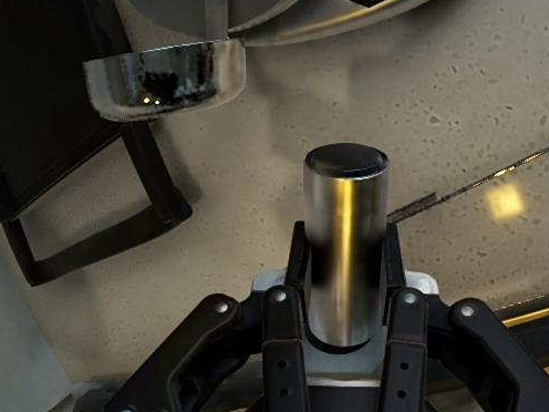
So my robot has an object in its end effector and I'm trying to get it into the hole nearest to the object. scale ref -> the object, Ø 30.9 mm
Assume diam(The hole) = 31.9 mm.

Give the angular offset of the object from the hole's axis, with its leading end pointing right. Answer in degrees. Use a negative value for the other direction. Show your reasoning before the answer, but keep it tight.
Leading end at (343, 321)
50 mm back along its center line: (345, 227)
If it were straight, that would be at (337, 235)
The difference has a component of 8.5 px right
At about 2.64 px/mm, that's 8.5 / 2.64 = 3.2 mm
Its rear end leans asin(3.2 / 50) = 4° that way, so its leading end points left
=> -4

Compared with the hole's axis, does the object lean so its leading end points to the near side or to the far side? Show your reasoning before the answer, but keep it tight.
If it were straight, the object would be seen about 40° from end-on
It's seen about 46° from end-on
Its rear end leans 46 - 40 = 6° to the far side, so its leading end points to the near side
=> Near side

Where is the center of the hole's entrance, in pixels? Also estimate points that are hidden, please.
(339, 326)

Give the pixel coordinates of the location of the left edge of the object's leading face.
(308, 322)

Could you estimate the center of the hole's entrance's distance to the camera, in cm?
21.7 cm

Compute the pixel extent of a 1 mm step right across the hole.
2.2

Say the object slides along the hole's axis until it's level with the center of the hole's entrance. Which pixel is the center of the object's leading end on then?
(343, 326)
